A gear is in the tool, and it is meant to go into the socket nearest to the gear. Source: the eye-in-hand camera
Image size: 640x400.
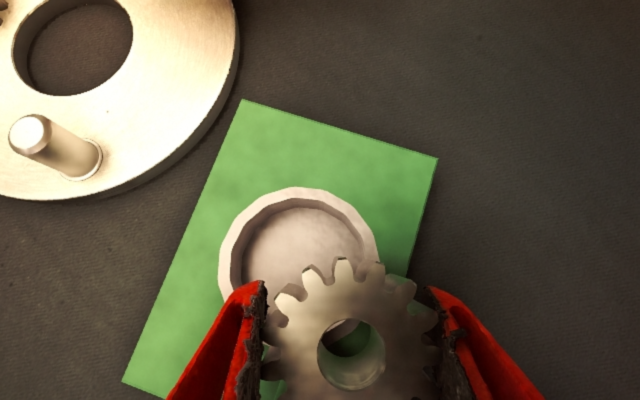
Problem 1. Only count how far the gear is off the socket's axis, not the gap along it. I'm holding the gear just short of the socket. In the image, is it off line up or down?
down

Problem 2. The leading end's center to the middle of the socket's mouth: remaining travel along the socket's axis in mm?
Hard to tell from nearly end-on: roughly 0 to 10 mm. A side view would settle it.

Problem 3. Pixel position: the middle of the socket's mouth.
(298,265)

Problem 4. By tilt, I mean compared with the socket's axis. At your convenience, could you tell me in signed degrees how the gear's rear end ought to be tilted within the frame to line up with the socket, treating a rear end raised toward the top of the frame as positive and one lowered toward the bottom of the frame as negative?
+5°

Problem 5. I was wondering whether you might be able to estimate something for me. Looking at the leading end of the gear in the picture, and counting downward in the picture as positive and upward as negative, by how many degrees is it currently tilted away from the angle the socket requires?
-5°

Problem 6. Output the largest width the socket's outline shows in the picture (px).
141 px

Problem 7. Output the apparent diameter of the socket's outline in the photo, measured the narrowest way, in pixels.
137 px

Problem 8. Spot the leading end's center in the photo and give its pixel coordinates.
(344,329)

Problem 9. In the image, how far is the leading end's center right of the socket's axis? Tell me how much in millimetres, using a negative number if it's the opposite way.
14.1

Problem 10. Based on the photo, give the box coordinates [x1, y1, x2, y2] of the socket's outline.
[230, 198, 368, 338]

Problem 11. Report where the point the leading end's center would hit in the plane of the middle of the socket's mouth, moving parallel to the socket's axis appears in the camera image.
(344,328)

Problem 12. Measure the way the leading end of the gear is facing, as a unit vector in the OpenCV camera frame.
[0.01, 0.14, 0.99]

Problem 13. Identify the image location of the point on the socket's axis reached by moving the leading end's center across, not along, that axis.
(297,264)

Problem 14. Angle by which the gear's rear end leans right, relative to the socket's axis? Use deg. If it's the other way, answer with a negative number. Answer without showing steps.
1
